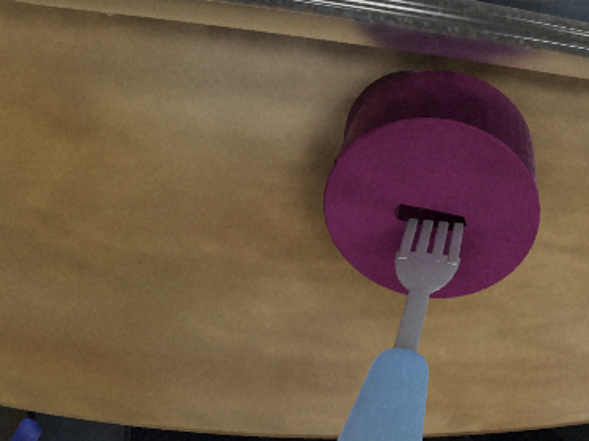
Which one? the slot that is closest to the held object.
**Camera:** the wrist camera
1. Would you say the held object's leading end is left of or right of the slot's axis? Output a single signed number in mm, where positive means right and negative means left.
2.0
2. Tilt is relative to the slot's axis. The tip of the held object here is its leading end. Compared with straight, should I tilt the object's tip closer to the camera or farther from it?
Farther from the camera.
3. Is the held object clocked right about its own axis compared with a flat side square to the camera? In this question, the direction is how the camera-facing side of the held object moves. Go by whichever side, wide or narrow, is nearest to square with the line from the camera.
No
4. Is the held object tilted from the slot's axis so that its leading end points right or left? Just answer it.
Right
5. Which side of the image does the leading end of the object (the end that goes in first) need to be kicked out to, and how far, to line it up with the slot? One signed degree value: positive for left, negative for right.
2°
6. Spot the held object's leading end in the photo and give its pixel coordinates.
(436, 221)
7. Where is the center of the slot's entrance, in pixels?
(430, 217)
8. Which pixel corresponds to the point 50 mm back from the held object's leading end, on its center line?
(409, 340)
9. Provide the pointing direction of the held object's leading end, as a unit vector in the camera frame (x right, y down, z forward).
[0.26, -0.44, 0.86]
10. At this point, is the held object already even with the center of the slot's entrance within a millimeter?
Yes
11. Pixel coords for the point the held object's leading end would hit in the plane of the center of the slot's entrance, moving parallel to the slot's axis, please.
(436, 220)
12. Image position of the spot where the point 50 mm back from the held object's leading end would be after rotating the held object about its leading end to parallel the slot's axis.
(418, 334)
